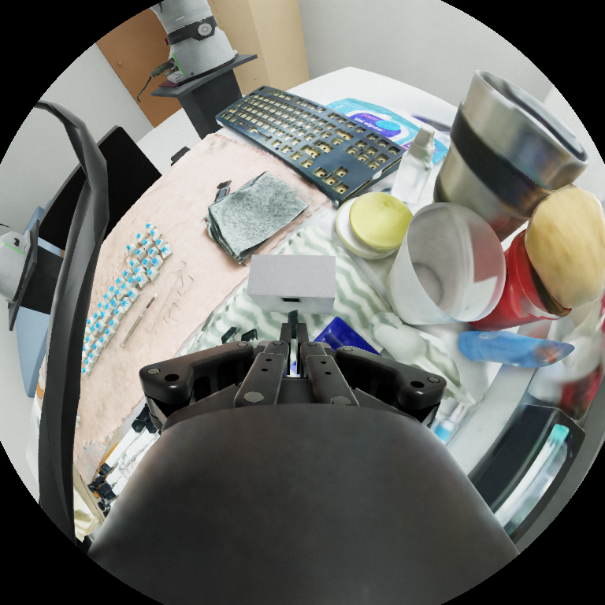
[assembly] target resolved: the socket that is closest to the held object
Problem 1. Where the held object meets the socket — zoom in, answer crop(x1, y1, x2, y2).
crop(260, 260, 360, 360)
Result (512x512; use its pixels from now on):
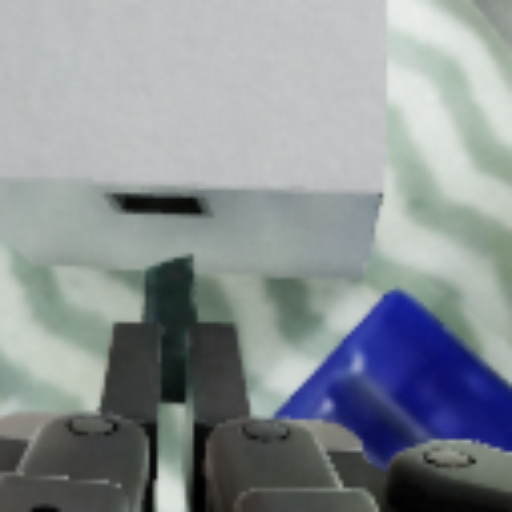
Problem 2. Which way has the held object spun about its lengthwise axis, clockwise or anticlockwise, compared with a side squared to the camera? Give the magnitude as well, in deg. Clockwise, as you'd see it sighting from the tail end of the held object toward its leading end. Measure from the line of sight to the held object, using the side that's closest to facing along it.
Unclear from this view: somewhere between 12 degrees clockwise and 20 degrees anticlockwise. I'd look again from closer, or from another side.
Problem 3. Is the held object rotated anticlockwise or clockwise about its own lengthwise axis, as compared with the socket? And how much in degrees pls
Unclear from this view: somewhere between 15 degrees clockwise and 18 degrees anticlockwise. I'd look again from closer, or from another side.
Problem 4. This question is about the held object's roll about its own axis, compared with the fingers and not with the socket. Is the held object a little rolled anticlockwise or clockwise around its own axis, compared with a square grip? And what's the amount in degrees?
Can't tell exactly from this view: probably between 4 degrees clockwise and 29 degrees anticlockwise. A closer look or another angle would help.
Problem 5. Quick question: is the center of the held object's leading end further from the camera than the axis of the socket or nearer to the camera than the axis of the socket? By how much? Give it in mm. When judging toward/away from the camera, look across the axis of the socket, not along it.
Unclear from this view: somewhere between 6.0 mm nearer and 5.0 mm further. I'd look again from closer, or from another side.
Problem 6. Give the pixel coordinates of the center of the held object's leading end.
[179, 262]
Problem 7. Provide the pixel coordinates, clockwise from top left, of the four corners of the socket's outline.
[111, 194], [197, 197], [204, 214], [122, 211]
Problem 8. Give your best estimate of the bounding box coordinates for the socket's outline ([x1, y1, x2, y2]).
[111, 194, 204, 214]
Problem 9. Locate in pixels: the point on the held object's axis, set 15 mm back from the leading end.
[171, 359]
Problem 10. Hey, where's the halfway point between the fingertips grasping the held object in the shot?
[170, 398]
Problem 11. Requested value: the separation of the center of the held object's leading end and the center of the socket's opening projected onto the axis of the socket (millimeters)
8.4
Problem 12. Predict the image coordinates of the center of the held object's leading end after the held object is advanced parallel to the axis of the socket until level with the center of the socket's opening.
[183, 205]
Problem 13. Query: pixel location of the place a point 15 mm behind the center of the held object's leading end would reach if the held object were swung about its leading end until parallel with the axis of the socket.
[172, 365]
